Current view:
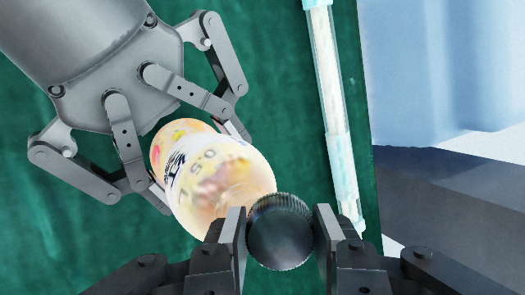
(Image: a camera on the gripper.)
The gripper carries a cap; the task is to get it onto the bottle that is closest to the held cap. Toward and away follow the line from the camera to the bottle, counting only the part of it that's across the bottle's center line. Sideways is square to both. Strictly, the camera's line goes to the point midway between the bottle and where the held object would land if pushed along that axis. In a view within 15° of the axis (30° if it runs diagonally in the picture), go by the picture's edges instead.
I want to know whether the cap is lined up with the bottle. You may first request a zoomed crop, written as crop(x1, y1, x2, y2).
crop(210, 155, 350, 295)
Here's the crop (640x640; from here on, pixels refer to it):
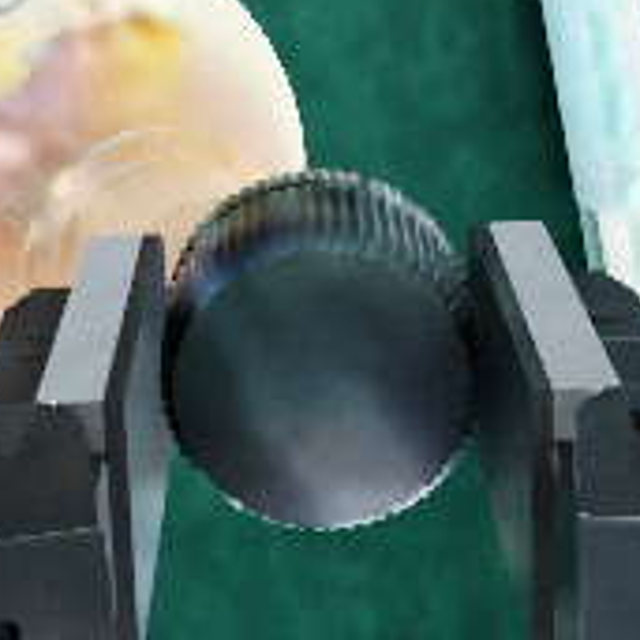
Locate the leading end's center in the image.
[317, 312]
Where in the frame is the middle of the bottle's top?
[212, 313]
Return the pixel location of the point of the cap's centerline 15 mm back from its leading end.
[321, 380]
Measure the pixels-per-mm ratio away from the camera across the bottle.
8.5
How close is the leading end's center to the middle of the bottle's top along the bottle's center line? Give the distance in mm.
8.8 mm
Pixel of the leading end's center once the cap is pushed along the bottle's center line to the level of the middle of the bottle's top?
[281, 282]
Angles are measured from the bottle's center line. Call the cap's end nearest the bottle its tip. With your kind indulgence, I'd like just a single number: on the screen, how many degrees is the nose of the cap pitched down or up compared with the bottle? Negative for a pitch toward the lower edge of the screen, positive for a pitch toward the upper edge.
+18°
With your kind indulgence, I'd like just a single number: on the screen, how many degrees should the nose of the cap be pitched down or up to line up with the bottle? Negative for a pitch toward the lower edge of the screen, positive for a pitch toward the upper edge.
-18°
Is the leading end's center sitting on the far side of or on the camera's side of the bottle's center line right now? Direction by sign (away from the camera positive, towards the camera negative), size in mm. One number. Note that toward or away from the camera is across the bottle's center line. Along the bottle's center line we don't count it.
3.6
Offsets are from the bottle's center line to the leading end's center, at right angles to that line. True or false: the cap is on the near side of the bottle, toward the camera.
False
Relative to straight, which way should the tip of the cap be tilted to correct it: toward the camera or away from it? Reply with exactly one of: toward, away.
toward
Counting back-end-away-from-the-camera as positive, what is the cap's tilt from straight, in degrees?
-16 degrees
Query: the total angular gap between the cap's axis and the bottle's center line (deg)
23 deg
